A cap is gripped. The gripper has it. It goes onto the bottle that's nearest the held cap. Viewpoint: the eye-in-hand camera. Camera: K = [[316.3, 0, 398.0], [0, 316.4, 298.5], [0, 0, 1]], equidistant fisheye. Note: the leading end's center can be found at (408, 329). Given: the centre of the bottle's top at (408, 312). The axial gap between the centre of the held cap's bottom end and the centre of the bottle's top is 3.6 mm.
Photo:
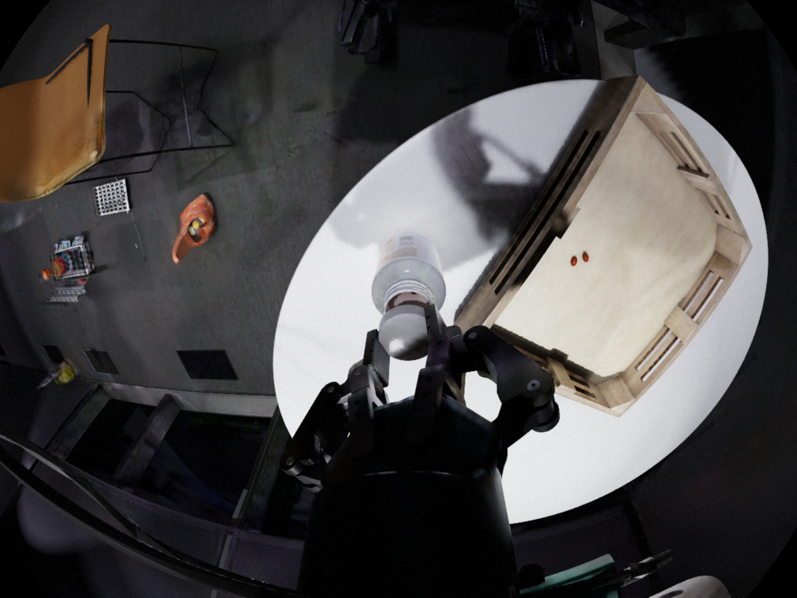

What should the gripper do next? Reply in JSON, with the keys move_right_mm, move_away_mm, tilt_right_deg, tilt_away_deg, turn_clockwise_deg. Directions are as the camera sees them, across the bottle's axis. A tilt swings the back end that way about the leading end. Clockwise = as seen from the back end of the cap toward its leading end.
{"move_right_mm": 0.4, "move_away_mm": -11.6, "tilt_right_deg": -1, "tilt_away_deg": -1, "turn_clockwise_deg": 0}
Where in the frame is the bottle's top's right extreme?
(434, 312)
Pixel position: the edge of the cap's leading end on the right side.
(437, 328)
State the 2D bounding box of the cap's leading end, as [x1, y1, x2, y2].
[379, 304, 437, 351]
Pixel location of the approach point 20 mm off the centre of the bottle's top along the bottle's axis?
(408, 329)
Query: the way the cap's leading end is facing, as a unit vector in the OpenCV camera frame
[0.01, -0.51, 0.86]
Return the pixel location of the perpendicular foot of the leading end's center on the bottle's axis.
(408, 314)
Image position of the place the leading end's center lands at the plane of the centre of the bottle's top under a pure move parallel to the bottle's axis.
(408, 326)
